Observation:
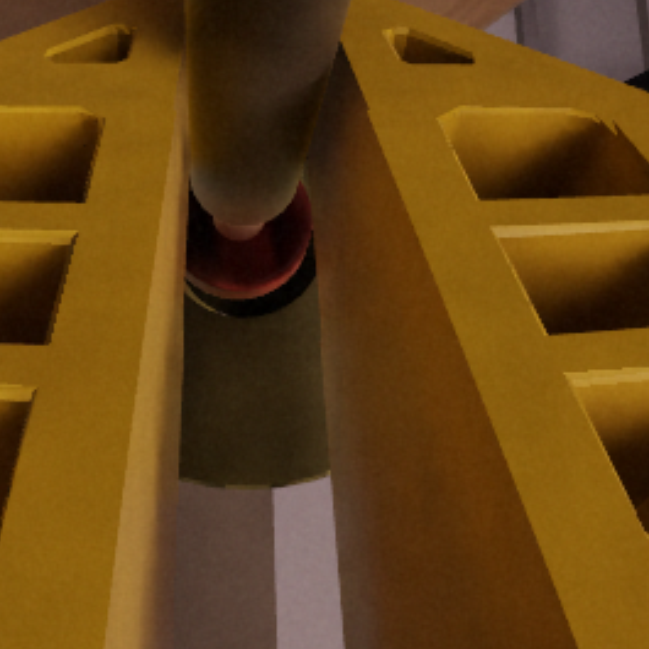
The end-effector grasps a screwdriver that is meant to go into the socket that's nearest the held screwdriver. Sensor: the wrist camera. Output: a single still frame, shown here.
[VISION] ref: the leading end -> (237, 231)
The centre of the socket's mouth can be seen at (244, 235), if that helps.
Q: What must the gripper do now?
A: Tilt the screwdriver's back end 5 deg to the left and 10 deg toward the bottom of the picture, pivoting on its leading end. Then push it straight in.
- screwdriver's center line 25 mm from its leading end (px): (246, 159)

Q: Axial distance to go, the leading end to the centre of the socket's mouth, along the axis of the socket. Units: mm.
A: Can't tell exactly from nearly end-on: roughly 2 to 15 mm. A side view would settle it.
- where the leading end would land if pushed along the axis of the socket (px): (241, 238)
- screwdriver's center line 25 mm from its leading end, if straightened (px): (219, 205)
